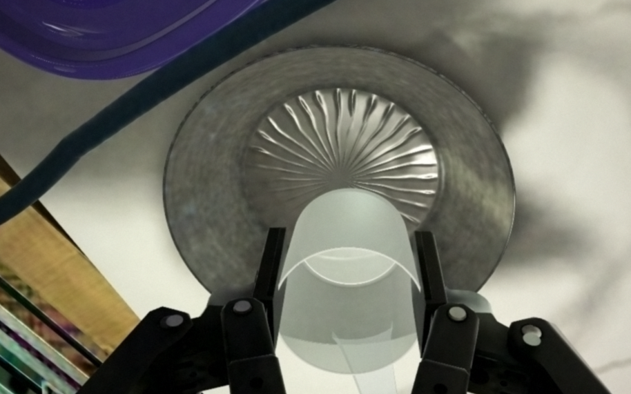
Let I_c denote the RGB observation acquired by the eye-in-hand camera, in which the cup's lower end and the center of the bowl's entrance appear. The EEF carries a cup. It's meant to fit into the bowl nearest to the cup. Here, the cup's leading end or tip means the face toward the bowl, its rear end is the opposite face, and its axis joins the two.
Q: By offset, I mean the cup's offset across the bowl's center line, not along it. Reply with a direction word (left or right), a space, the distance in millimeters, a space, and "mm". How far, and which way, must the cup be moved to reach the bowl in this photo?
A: left 6.0 mm

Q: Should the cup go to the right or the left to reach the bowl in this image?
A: The left

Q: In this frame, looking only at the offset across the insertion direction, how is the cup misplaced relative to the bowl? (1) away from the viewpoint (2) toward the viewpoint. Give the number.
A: 1

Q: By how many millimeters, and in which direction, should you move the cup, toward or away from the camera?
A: 6.0 mm toward the camera

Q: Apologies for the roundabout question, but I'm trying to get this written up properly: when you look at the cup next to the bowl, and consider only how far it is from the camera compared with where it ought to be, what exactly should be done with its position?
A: Move it closer to the camera

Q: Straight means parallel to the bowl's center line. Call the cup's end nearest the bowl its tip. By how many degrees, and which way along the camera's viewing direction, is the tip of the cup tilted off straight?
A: 7° away from the camera
